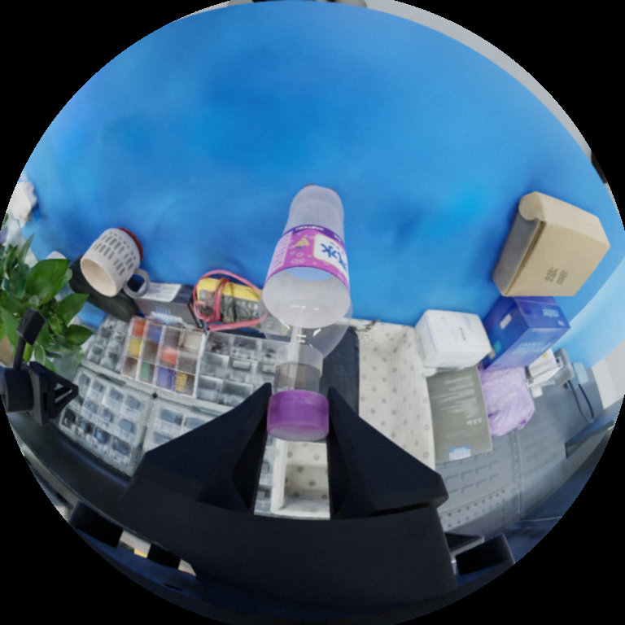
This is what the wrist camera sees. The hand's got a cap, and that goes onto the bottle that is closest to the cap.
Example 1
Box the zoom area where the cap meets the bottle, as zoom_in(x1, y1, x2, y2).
zoom_in(260, 370, 360, 470)
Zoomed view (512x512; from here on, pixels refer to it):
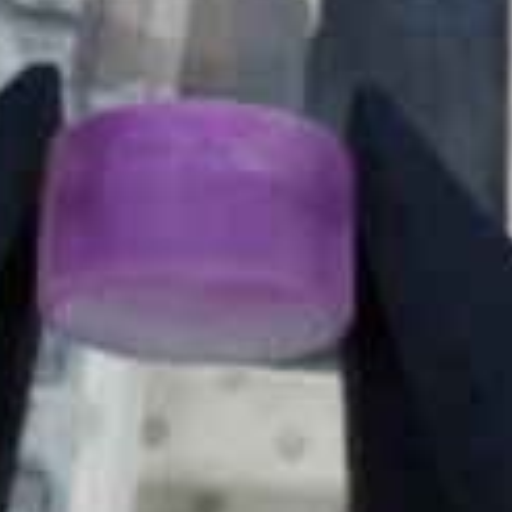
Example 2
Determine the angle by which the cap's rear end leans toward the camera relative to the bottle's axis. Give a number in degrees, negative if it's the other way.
10
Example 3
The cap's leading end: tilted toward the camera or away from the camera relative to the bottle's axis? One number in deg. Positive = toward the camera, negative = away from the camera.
-10
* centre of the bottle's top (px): x=184, y=119
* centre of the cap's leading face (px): x=199, y=169
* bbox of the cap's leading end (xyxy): [47, 96, 352, 226]
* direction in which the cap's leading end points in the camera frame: [0.00, -0.66, 0.75]
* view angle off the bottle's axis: 72 degrees
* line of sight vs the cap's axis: 65 degrees
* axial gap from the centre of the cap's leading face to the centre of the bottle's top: 5.2 mm
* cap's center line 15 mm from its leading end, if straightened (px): x=185, y=315
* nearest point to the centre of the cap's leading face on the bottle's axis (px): x=179, y=167
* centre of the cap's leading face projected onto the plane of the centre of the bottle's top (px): x=203, y=120
